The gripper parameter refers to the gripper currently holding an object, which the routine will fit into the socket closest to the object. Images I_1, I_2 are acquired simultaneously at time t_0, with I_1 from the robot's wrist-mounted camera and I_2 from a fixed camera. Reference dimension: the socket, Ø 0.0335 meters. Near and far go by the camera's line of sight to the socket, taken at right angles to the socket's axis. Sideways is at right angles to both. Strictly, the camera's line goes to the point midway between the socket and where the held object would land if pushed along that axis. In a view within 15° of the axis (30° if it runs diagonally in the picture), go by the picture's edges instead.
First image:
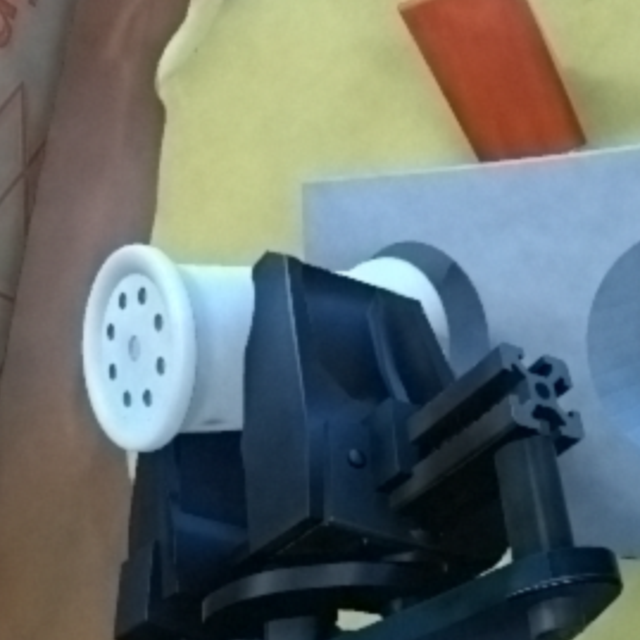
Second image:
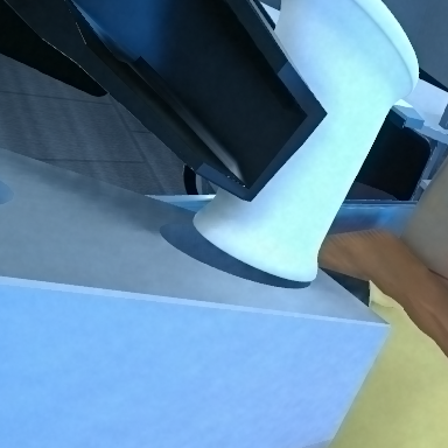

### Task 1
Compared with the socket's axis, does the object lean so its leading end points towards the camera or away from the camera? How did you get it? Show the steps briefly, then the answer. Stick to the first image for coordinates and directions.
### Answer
If it were straight, the object would be seen about 45° from end-on
It's seen about 48° from end-on
Its rear end leans 48 - 45 = 3° away from the camera, so its leading end points towards the camera
Answer: towards

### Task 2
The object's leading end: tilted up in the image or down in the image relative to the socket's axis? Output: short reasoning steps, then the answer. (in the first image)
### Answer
Leading end at (387, 343)
30 mm back along its center line: (240, 348)
If it were straight, that would be at (246, 364)
The difference has a component of 17.3 px up in the image
At about 6.46 px/mm, that's 17.3 / 6.46 = 2.7 mm
Its rear end leans asin(2.7 / 30) = 5° that way, so its leading end points down in the image
Answer: down

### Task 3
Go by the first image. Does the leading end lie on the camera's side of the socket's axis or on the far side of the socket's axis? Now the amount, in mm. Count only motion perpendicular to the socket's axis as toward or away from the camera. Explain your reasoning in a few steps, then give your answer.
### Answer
The first image: leading end at (387, 343), socket at (412, 337)
The second image: leading end at (260, 249), socket at (244, 255)
Let g be the gap along the axis, d the offset away from the first image's camera, and s the offset downward in the first image
s ≈ 0.1 mm
In the first image it looks 4.3 mm out along the axis: 0.69 g + 0.72 d = 4.3
In the second image it looks 2.9 mm out along the axis: 0.97 g + 0.15 d + 0.21 s = 2.9
Solving: g = 2.4 mm, d = 3.7 mm
Answer: 3.7 mm to the far side
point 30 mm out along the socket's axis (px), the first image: (273, 360)
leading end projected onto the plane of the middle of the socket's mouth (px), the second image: (257, 258)
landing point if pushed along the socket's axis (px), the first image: (396, 341)
